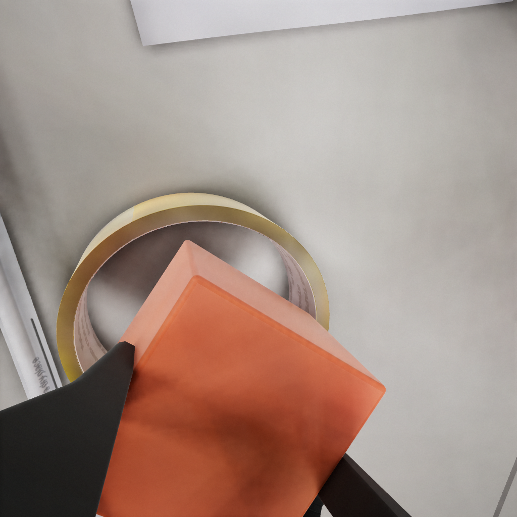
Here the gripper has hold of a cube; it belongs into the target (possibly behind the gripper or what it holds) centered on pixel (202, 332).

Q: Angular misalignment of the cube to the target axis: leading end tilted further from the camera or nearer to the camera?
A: Further
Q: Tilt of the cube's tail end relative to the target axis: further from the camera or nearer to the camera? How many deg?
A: Nearer, 6°
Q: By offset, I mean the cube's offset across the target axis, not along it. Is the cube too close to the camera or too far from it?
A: Too far
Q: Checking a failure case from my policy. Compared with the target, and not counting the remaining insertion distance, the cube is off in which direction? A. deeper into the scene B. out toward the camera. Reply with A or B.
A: A
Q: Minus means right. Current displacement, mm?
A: -0.7 mm
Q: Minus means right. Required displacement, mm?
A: 0.7 mm
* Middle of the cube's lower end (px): (208, 345)
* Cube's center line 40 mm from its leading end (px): (222, 415)
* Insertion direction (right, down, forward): [-0.23, -0.28, 0.93]
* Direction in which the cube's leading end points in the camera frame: [-0.20, -0.18, 0.96]
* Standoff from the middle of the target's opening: 6.4 mm
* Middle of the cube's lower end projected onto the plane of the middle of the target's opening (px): (205, 335)
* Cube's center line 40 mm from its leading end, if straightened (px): (228, 430)
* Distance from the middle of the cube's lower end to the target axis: 1.6 mm
